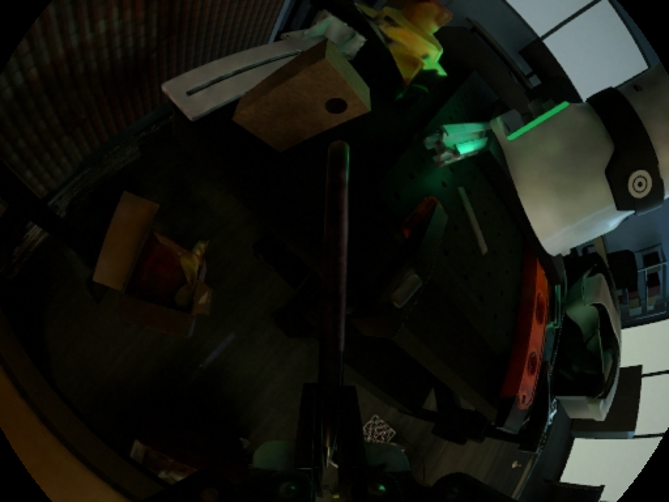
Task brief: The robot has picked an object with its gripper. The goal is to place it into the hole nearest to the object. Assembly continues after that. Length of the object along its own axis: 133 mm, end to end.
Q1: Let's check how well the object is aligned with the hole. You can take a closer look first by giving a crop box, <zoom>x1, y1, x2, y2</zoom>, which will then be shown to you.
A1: <zoom>240, 80, 390, 230</zoom>
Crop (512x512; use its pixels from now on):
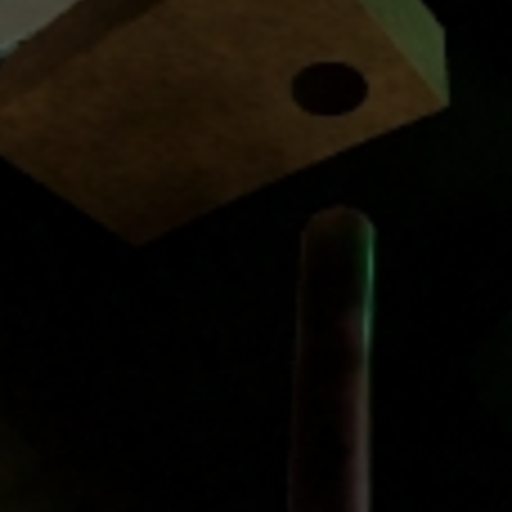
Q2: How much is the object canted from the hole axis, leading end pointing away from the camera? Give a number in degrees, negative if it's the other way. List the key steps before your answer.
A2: If it were straight, the object would be seen about 49° from end-on
It's seen about 55° from end-on
Its back end leans 55 - 49 = 6° away from the camera, so its leading end points towards the camera
So: -6
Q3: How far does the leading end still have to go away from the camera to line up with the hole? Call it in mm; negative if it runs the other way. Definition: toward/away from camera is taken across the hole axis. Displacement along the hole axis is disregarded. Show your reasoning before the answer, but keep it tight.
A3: Leading end at (339, 221), hole at (328, 89)
Gap along the axis ≈ 22.0 mm
Pushed straight in, it lands at (345, 106)
Its miss has a component of 16.3 px away from the camera
Scale that way ≈ 5.19 px/mm
Offset = 16.3 / 5.19 = 3.1 mm
So: -3.1
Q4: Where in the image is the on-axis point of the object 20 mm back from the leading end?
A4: (334, 363)
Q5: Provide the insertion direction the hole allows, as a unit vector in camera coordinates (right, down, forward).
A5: [0.04, -0.95, 0.30]
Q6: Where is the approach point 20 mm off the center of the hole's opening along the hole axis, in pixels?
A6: (322, 192)
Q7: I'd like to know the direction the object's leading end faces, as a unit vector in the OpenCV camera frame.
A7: [0.04, -0.98, 0.19]
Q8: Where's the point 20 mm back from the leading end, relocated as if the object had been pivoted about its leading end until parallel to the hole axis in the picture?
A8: (333, 354)
